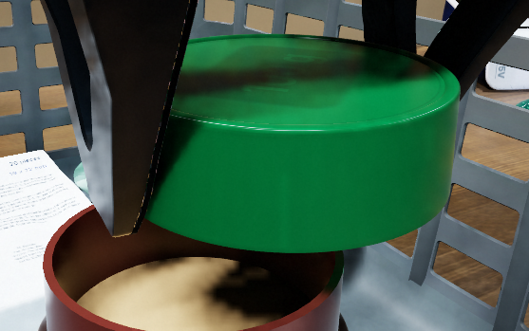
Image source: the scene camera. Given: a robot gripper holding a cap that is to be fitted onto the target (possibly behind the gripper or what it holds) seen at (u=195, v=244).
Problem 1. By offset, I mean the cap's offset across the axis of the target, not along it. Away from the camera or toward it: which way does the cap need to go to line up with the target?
toward
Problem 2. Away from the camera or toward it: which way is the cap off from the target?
away
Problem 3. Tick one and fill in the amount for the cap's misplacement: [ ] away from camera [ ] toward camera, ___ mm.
Away from camera, 8.0 mm
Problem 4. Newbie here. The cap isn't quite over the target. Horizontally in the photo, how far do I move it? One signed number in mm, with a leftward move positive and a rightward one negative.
+16.4 mm
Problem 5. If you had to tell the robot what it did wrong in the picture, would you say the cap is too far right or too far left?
I'd say it's too far right.
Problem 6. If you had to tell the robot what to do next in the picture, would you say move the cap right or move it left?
I'd say move it left.
